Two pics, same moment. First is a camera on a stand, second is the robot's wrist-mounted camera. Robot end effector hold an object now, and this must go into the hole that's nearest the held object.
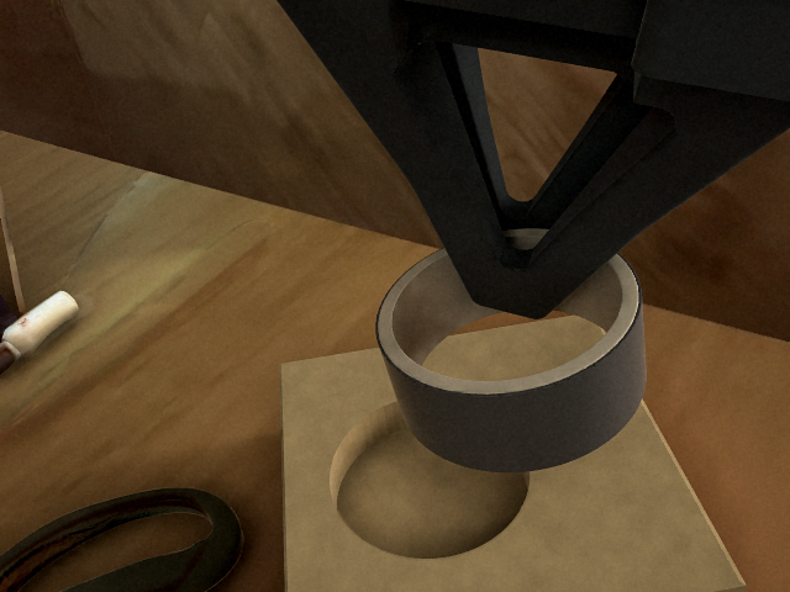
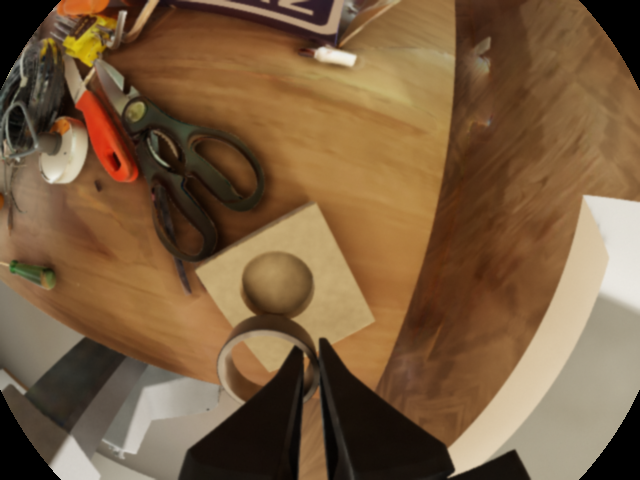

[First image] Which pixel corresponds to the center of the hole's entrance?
(428,468)
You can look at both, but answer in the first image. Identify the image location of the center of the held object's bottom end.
(517,376)
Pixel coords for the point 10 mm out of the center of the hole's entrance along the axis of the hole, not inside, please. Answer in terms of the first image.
(425,439)
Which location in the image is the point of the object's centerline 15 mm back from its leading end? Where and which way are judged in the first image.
(505,313)
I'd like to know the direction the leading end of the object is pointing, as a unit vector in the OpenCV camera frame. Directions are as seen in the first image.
[0.24, 0.78, 0.58]
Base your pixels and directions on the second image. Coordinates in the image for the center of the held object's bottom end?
(270,355)
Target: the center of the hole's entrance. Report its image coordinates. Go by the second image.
(276,288)
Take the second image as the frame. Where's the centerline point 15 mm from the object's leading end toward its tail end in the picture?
(268,372)
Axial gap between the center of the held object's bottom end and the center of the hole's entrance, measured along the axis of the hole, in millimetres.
38 mm
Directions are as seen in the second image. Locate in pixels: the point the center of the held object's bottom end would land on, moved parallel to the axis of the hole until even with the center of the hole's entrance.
(272,318)
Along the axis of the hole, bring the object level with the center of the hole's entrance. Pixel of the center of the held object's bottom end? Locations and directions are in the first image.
(516,502)
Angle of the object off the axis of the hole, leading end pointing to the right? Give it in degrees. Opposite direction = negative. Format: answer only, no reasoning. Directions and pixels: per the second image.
+2
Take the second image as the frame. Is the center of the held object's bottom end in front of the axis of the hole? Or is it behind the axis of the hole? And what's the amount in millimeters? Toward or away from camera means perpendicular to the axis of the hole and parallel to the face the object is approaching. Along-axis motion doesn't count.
behind, 21 mm
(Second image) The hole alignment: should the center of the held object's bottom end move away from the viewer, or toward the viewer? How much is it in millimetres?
toward, 21 mm
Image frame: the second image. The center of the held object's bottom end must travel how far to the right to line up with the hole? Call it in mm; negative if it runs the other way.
+1
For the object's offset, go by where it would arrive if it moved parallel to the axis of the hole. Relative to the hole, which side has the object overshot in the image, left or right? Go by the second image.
Left
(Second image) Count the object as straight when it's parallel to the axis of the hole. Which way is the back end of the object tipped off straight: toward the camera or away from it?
The back end is tipped toward the camera.
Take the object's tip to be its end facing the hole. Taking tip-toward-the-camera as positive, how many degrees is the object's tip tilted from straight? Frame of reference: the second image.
-8 degrees
